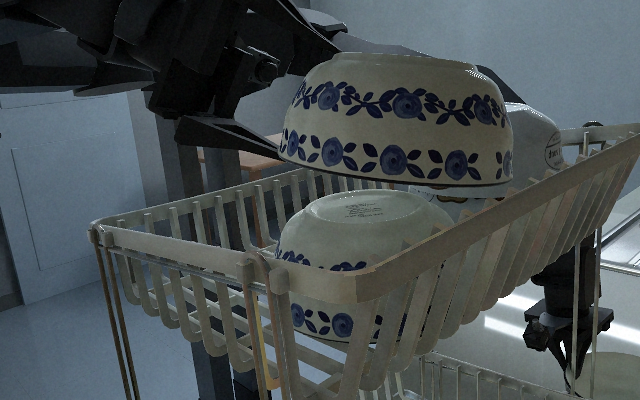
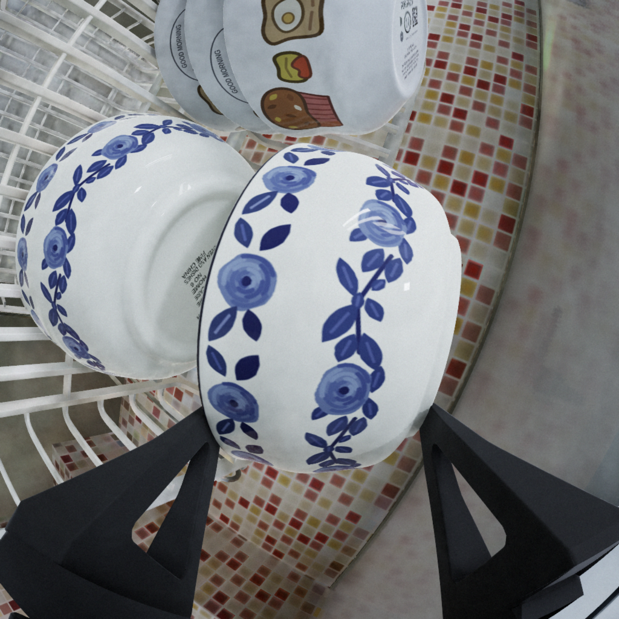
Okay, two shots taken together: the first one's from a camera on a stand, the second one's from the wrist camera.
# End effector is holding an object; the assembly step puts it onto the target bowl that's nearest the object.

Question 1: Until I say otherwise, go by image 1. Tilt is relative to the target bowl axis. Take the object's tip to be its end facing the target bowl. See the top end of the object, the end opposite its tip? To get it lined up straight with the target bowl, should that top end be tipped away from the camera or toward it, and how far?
Toward the camera, 4 degrees.

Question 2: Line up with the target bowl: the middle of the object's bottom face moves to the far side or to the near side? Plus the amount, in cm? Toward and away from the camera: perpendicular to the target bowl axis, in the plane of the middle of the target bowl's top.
1.9 cm to the far side

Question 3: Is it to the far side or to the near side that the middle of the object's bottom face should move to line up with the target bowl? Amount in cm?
1.9 cm to the far side

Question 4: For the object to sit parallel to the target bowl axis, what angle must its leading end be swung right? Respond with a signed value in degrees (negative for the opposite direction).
9
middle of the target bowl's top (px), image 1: [365, 204]
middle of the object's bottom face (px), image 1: [392, 164]
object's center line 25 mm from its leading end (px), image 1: [396, 127]
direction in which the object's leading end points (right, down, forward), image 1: [-0.09, 0.97, 0.21]
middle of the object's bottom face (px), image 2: [297, 306]
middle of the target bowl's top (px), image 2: [214, 277]
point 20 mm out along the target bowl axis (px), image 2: [246, 291]
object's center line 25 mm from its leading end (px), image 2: [345, 317]
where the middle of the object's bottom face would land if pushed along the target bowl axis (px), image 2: [245, 284]
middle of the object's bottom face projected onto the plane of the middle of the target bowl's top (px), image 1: [394, 211]
